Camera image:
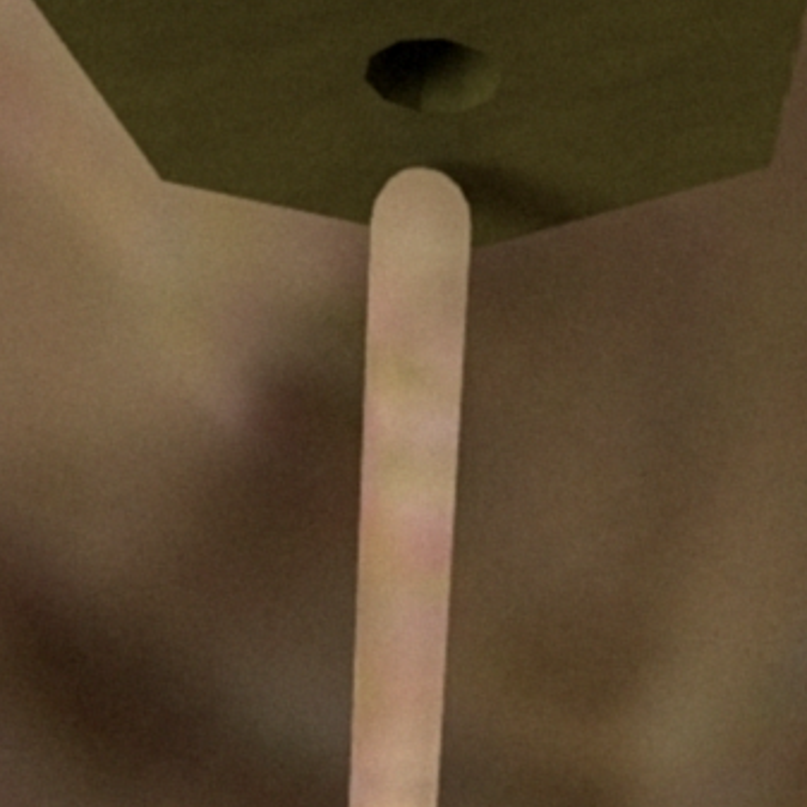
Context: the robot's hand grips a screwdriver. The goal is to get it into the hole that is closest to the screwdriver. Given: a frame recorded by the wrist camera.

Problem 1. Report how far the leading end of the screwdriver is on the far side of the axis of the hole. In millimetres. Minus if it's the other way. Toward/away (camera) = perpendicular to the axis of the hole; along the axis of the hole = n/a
5.6

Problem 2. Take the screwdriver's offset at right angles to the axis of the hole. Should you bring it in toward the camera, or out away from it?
In toward the camera

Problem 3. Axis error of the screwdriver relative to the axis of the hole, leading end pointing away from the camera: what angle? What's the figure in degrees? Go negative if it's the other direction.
-14

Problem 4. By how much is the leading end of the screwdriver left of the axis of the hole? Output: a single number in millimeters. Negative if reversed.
0.2

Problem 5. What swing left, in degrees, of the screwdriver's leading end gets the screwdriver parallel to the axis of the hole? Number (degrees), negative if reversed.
1

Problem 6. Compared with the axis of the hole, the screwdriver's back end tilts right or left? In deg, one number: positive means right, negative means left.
-1
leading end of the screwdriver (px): x=423, y=168
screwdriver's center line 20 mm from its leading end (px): x=398, y=680

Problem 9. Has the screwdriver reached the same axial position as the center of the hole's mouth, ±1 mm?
yes
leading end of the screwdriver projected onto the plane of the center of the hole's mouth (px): x=423, y=154
